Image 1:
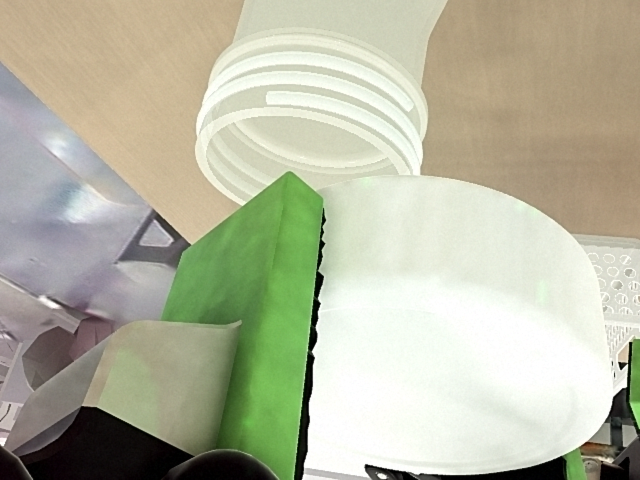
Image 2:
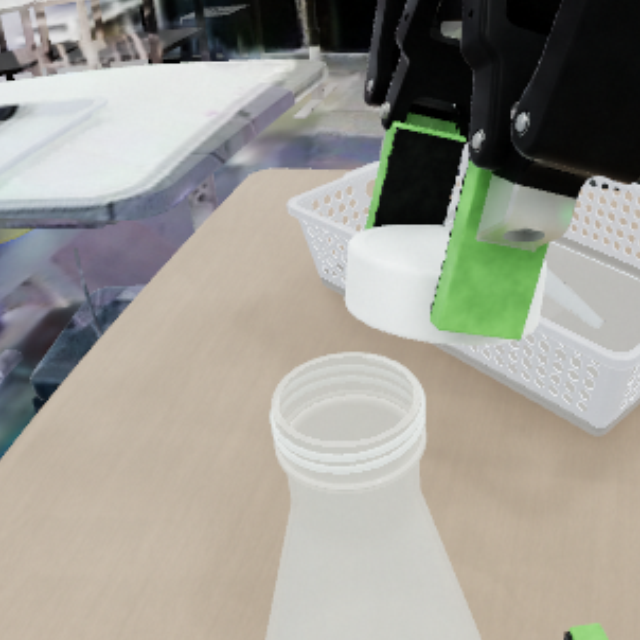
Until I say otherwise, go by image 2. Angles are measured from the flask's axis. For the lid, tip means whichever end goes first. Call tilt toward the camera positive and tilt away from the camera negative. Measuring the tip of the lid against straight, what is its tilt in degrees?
+13.2°
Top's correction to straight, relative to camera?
13.2° toward the camera.
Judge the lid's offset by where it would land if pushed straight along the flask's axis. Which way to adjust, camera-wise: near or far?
Near.
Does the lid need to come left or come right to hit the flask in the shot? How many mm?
Left, 28.8 mm
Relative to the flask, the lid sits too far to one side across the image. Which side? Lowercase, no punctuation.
right
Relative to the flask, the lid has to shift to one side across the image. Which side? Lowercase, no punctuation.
left
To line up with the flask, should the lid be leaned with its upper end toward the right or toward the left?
Its upper end should be leaned toward the left.
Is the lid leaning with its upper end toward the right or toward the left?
Its upper end is leaning toward the right.
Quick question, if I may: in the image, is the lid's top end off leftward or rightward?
It is off 7.2° rightward.
